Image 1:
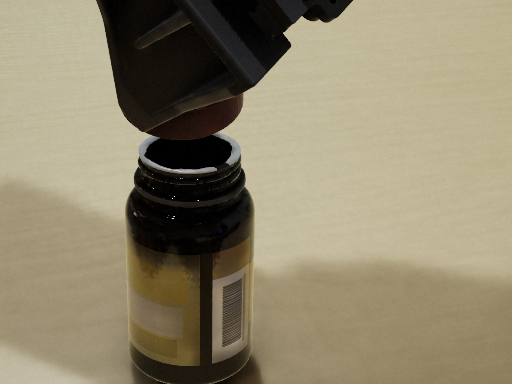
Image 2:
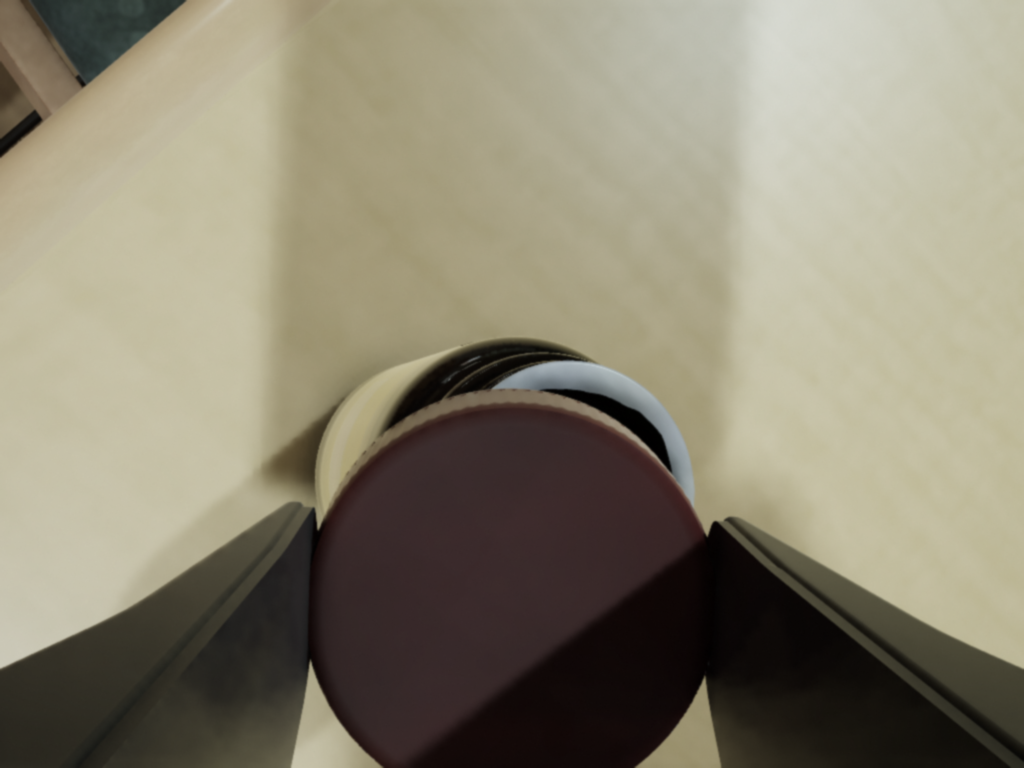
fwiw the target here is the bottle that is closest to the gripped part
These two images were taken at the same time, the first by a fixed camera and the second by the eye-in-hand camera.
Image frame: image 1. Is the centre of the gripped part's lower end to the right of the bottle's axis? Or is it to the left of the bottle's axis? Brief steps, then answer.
Leading end at [181, 98], bottle at [189, 149]
Gap along the axis ≈ 27.3 mm
Pushed straight on, it lands at [182, 173]
Its miss has a component of 7.7 px to the left
Scale that way ≈ 2.9 px/mm
Offset = 7.7 / 2.9 = 2.7 mm
Answer: Left
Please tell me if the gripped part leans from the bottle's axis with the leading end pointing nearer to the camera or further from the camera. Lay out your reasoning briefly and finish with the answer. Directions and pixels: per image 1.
If it were straight, the gripped part would be seen about 67° from end-on
It's seen about 50° from end-on
Its tail end leans 67 - 50 = 17° nearer to the camera, so its leading end points further from the camera
Answer: Further
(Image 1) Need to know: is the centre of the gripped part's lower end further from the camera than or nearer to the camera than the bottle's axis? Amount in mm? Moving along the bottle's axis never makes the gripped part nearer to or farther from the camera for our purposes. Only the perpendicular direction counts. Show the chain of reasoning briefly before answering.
Image 1: leading end at [181, 98], bottle at [189, 149]
Image 2: leading end at [508, 580], bottle at [572, 495]
Let g be the gap along the axis, d the offset away from image 1's camera, and s the offset to the right in image 1
s ≈ -2.6 mm
In image 1 it looks 16.5 mm out along the axis: 0.9 g + 0.44 d = 16.5
In image 2 it looks 9.7 mm across the axis (down is positive): -0.63 d + 0.77 s = 9.7
Solving: g = 27.4 mm, d = -18.6 mm
Answer: 18.6 mm nearer
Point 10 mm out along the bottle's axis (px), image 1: [189, 123]
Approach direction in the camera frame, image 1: [-0.02, 0.88, 0.47]
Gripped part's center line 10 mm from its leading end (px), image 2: [512, 607]
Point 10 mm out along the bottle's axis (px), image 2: [600, 498]
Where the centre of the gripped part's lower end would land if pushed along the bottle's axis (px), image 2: [446, 554]
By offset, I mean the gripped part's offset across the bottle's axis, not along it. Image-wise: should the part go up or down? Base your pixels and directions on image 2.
Up
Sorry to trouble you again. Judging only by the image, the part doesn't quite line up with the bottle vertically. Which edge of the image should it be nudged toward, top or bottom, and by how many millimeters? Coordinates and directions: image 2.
Top, 11.4 mm
